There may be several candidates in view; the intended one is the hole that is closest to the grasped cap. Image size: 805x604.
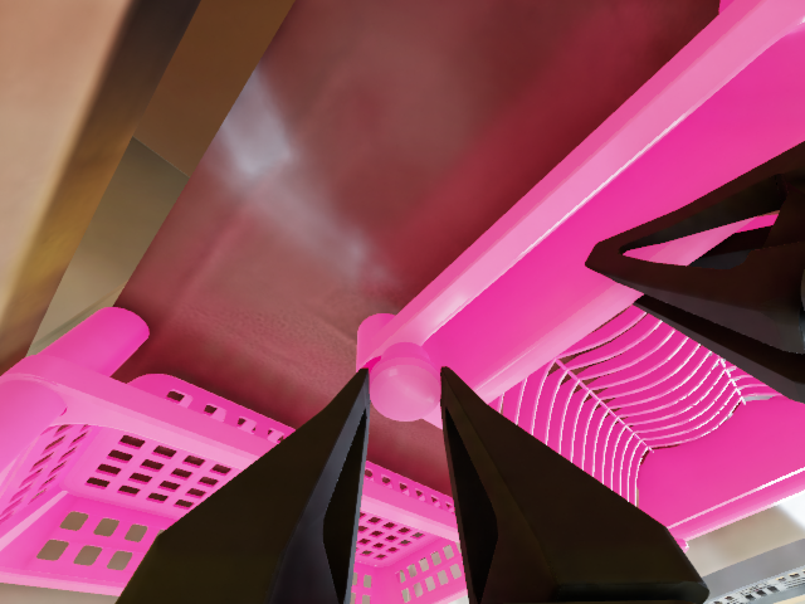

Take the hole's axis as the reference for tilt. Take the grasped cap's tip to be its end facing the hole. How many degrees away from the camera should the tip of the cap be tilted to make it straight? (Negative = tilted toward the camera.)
-9°
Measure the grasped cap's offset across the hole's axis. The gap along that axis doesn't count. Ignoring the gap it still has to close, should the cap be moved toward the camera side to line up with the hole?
No
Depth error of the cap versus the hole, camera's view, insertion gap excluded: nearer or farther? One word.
nearer
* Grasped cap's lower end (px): [405, 363]
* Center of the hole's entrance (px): [386, 374]
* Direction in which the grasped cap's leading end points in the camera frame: [0.01, -0.39, 0.92]
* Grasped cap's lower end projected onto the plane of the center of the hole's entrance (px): [403, 355]
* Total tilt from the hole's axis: 11 degrees
